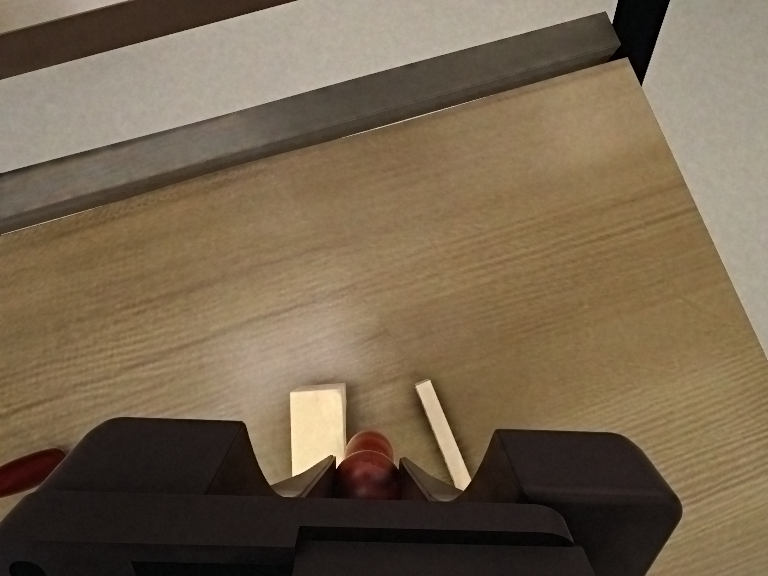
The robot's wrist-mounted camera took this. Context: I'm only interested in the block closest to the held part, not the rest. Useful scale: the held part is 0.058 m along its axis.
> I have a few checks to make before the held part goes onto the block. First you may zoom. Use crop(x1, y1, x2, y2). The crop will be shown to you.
crop(240, 286, 530, 576)
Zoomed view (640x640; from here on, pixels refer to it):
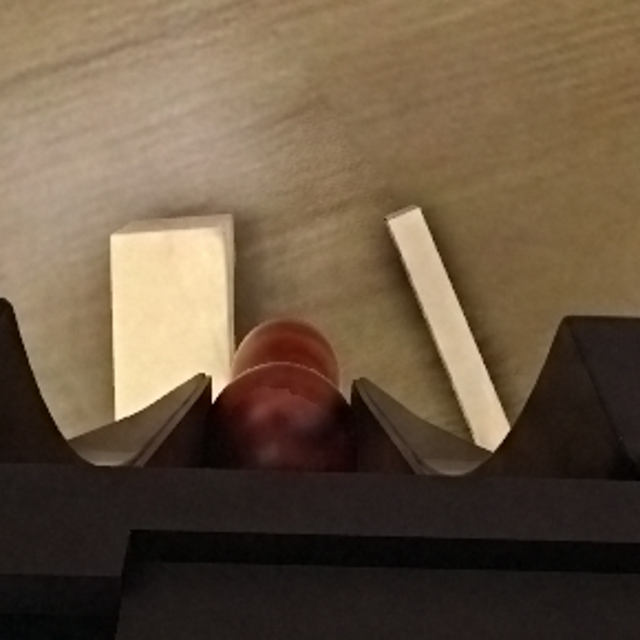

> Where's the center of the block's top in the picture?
(171, 358)

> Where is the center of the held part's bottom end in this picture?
(286, 371)

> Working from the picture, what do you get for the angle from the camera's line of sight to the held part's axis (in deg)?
15

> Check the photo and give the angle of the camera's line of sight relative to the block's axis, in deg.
17

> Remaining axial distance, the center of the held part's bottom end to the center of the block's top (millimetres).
15.6 mm

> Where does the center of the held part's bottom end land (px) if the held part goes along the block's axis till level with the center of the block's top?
(286, 352)

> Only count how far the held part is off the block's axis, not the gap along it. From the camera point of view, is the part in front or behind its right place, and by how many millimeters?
In front, 8.6 mm

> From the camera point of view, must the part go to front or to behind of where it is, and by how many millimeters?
To behind, 8.6 mm

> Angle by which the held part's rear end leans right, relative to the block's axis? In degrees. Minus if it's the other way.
-1

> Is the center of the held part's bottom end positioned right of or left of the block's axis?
Right
